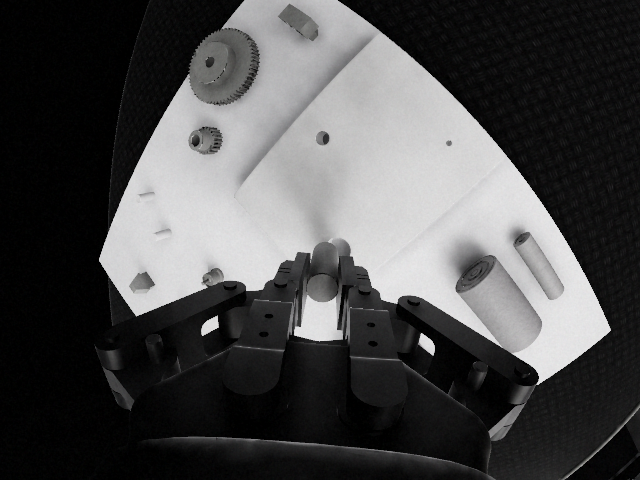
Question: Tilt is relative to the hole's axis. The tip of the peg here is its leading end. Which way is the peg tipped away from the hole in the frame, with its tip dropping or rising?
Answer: rising
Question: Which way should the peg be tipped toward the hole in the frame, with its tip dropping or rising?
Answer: dropping
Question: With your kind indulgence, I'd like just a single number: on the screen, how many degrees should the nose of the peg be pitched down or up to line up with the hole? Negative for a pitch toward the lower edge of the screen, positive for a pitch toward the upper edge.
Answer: -2°
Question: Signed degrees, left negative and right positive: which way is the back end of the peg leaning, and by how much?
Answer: +16°
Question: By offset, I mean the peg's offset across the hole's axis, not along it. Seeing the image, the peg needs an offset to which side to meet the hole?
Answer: The right
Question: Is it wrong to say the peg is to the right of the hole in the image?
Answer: Yes
